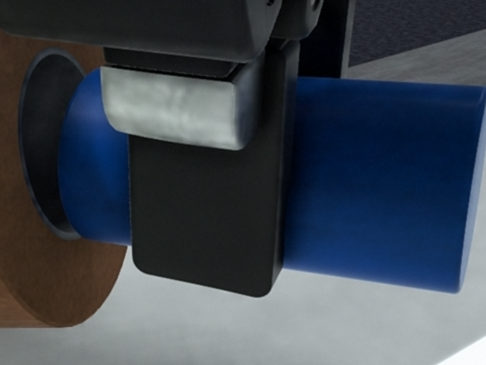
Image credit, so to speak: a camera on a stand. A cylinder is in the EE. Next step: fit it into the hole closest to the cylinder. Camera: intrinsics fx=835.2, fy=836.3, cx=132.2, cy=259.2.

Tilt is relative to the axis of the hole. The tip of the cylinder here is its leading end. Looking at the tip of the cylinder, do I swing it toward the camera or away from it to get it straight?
Toward
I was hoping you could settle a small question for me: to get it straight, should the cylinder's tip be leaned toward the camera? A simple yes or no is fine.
Yes
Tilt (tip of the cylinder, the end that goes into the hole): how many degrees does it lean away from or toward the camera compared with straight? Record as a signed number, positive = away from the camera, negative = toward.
3°
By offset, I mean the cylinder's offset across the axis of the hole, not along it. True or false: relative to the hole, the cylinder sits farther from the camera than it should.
True
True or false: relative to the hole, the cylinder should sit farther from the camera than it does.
False
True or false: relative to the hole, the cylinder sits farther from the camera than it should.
True
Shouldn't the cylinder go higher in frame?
Yes
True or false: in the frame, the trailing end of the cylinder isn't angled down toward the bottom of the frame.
False
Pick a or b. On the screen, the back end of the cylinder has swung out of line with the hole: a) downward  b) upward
a
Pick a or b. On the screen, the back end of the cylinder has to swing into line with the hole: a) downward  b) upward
b
